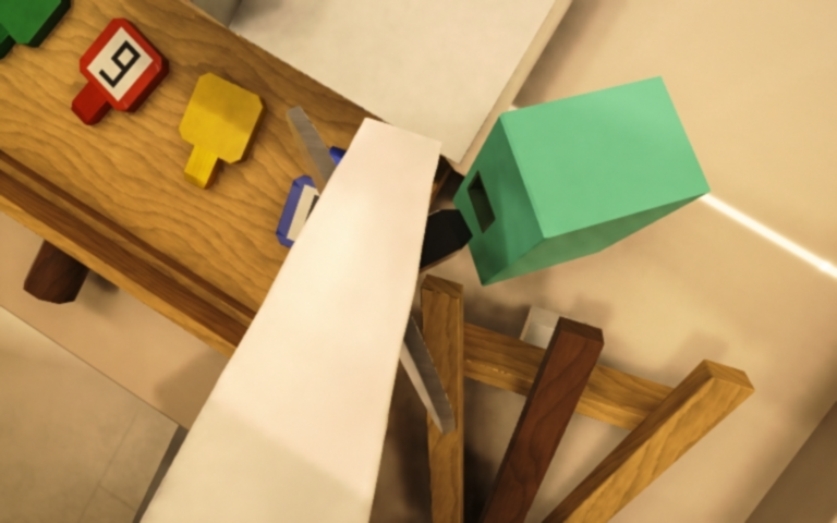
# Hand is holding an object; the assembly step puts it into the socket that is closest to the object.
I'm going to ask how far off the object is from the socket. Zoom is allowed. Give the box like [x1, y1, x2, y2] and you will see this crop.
[390, 140, 540, 290]
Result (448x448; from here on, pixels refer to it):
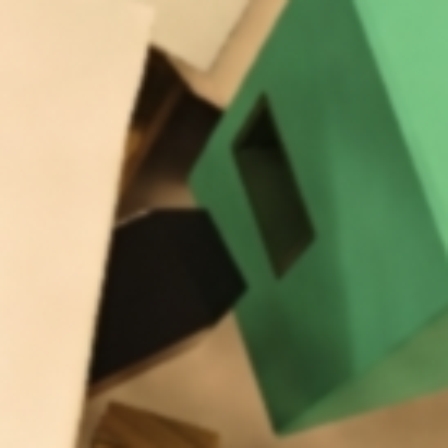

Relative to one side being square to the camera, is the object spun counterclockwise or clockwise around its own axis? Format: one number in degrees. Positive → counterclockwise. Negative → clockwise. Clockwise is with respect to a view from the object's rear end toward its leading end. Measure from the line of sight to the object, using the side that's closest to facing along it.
8

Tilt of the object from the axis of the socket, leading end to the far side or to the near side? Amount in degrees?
2° to the near side

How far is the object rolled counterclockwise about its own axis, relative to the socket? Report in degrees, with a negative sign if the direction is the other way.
-2

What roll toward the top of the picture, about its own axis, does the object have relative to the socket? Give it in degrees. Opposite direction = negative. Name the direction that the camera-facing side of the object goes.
-2

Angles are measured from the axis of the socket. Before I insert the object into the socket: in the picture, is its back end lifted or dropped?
Dropped

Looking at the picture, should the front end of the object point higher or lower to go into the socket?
lower

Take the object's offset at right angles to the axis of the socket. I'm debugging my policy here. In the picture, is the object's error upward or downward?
Downward

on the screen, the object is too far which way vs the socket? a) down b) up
a

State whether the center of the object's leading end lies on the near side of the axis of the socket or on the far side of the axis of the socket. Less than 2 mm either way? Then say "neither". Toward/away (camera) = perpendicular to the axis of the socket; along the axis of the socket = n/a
Near side

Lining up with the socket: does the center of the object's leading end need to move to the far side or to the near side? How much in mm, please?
4 mm to the far side
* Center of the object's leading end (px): (221, 256)
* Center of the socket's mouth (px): (270, 189)
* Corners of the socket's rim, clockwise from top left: (265, 104), (309, 229), (276, 268), (235, 152)
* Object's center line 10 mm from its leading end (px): (106, 312)
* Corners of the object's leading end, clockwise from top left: (204, 197), (255, 292), (237, 313), (190, 224)
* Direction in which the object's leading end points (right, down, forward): [0.89, -0.44, 0.14]
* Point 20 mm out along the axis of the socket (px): (33, 252)
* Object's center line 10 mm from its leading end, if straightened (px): (99, 290)
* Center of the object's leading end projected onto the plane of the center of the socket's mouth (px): (299, 235)
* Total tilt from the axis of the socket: 11°
